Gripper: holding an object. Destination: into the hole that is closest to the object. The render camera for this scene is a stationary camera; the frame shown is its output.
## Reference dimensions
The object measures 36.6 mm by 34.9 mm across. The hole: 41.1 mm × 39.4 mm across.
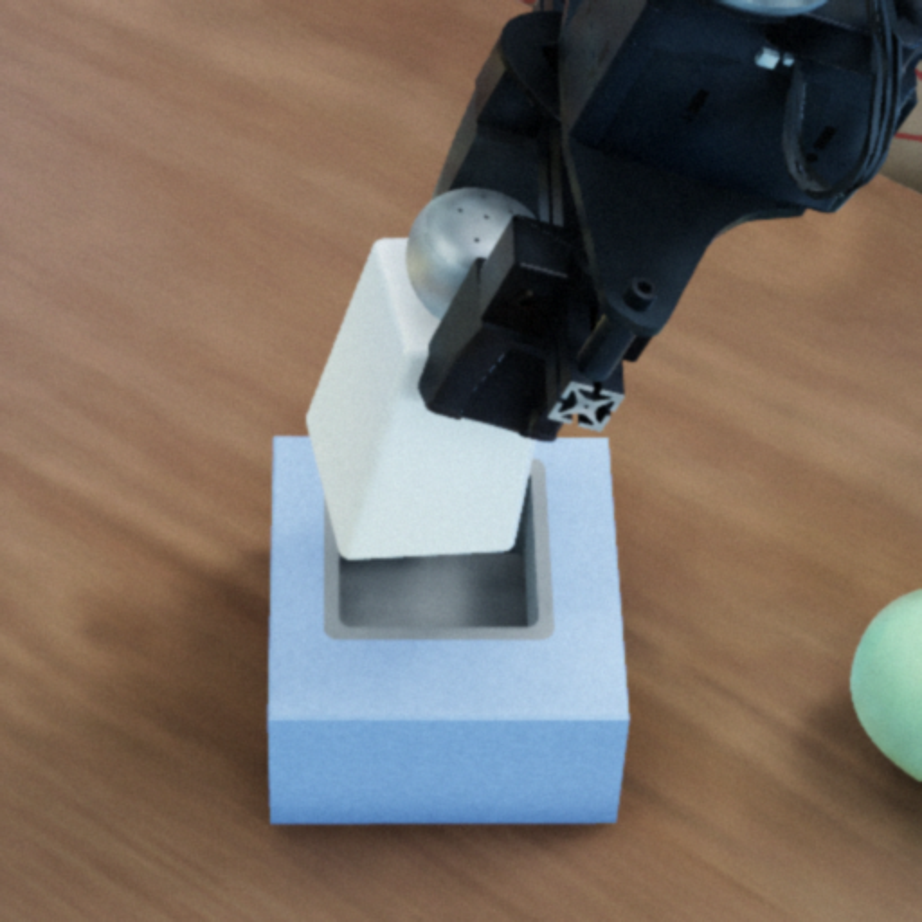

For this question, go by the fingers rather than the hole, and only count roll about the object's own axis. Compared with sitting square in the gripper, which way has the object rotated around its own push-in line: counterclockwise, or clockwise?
It has rotated counterclockwise, by 12 degrees.
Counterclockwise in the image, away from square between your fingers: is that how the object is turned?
Yes
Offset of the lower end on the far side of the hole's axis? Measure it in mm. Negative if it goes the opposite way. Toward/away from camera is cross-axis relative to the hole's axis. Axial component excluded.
-4.3
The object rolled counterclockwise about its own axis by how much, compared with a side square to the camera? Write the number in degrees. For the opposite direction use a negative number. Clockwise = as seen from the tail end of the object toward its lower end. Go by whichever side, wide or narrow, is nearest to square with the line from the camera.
25
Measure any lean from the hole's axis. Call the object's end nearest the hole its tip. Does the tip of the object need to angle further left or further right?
Further right
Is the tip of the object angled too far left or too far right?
Too far left
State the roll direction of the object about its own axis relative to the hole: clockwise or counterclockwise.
counterclockwise
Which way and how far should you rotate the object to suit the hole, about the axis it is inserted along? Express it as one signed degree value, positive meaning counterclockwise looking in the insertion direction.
-12°
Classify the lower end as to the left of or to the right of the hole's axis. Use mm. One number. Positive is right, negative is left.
-6.2
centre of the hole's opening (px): [437, 546]
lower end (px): [407, 484]
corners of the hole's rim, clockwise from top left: [339, 468], [530, 469], [539, 627], [338, 627]
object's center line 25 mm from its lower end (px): [433, 399]
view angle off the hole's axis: 39°
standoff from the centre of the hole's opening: 23.9 mm
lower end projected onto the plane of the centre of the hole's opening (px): [405, 561]
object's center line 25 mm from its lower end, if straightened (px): [410, 398]
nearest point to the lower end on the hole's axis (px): [440, 468]
